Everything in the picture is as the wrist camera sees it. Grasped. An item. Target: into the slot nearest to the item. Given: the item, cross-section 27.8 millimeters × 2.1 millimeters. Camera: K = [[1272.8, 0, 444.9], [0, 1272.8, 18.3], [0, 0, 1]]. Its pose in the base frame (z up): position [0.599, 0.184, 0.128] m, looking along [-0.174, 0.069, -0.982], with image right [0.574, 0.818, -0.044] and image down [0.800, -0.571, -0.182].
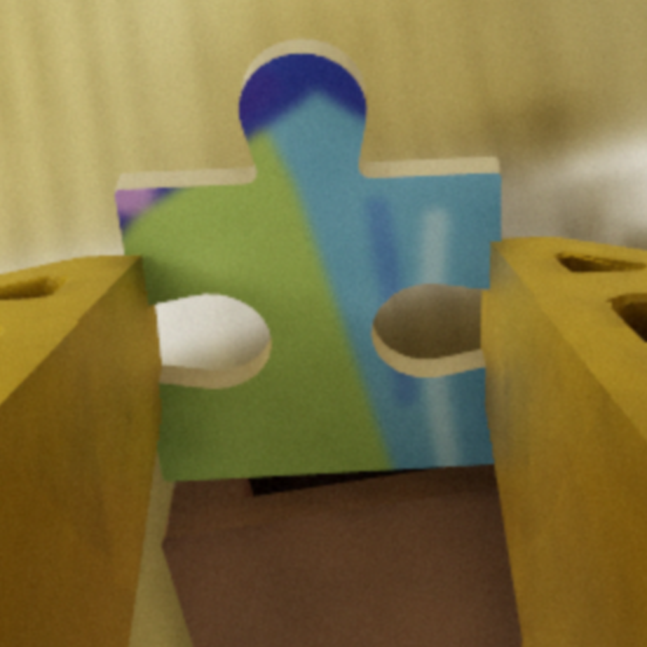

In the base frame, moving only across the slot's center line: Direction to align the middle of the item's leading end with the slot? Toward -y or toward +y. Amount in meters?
0.006 m +y
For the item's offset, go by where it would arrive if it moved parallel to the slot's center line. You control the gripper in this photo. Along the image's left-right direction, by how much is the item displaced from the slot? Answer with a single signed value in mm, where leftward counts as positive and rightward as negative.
+6 mm
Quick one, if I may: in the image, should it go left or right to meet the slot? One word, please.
right
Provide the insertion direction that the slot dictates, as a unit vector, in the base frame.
[0.74, -0.37, -0.56]
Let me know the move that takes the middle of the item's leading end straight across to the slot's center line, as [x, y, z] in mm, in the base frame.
[0.1, 6.3, -4.1]
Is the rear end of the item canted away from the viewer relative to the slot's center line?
No
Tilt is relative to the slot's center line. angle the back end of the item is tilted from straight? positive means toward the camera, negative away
+6°
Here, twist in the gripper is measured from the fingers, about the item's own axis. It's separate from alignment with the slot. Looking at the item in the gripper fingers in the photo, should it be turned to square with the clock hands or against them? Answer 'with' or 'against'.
against
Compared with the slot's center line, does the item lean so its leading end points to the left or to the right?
Left
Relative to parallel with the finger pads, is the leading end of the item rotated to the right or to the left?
Right
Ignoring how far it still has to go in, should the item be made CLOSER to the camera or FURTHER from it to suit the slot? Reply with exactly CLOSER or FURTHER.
FURTHER
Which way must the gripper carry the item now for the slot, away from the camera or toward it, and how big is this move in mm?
Away from the camera, 4 mm.
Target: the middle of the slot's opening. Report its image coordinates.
(408, 457)
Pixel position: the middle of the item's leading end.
(332, 463)
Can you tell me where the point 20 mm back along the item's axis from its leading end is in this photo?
(317, 273)
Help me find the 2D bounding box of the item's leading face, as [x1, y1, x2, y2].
[162, 445, 500, 482]
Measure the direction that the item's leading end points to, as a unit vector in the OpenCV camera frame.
[0.02, 0.88, 0.47]
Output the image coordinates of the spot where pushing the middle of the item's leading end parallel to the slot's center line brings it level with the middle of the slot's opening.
(343, 508)
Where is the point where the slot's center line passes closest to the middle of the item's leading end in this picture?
(399, 413)
